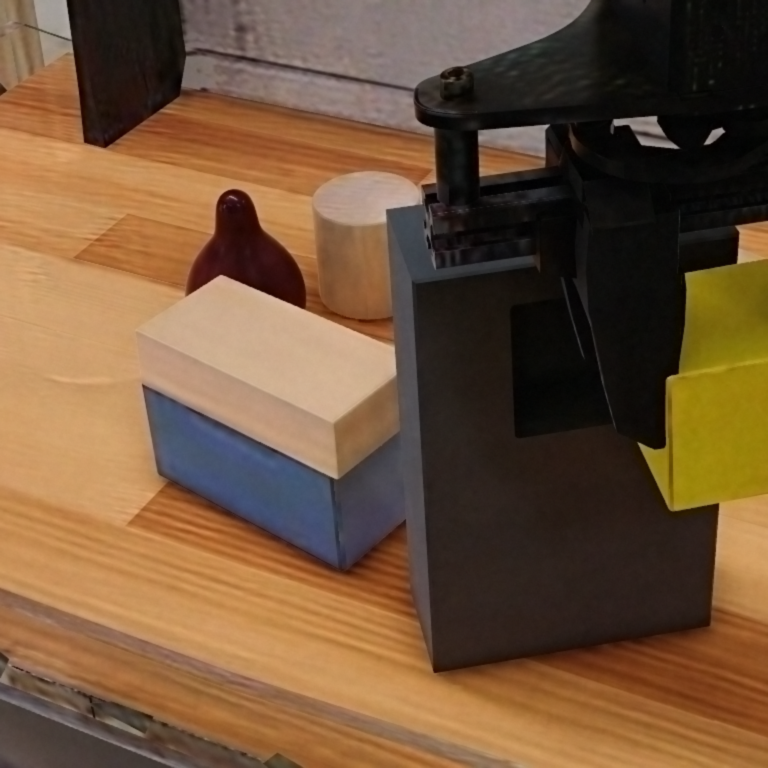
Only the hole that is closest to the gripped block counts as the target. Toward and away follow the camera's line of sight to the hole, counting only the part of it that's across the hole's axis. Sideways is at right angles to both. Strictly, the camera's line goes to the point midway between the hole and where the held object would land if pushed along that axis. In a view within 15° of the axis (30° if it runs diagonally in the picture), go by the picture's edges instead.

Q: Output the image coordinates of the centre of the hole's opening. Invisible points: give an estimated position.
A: (586, 362)
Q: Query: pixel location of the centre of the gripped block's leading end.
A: (693, 337)
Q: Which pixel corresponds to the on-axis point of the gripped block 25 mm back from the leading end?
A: (739, 419)
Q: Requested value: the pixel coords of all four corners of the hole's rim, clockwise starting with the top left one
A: (510, 305), (664, 282), (658, 416), (512, 439)
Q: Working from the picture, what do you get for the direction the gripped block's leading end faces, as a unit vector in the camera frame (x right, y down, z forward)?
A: [-0.17, -0.58, 0.80]
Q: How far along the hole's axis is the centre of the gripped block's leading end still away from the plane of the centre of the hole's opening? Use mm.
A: 4.2 mm
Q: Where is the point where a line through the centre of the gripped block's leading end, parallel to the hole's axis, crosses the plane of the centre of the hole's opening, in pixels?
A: (685, 325)
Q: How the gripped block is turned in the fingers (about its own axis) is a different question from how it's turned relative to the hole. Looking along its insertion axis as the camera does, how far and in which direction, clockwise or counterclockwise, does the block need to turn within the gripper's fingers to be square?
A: It needs to turn 2° clockwise in the fingers.
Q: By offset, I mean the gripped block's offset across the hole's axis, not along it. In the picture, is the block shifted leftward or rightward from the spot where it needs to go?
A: It's shifted rightward.
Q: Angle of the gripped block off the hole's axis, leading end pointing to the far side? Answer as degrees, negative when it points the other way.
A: 0
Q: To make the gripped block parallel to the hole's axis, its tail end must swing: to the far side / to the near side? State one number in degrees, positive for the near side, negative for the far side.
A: 0
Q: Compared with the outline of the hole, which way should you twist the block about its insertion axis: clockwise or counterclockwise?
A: Twist it clockwise.
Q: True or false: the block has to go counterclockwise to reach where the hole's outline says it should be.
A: False.
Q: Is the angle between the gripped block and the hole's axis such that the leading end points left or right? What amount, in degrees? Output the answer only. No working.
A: Right, 1°
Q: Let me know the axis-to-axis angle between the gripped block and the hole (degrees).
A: 1°
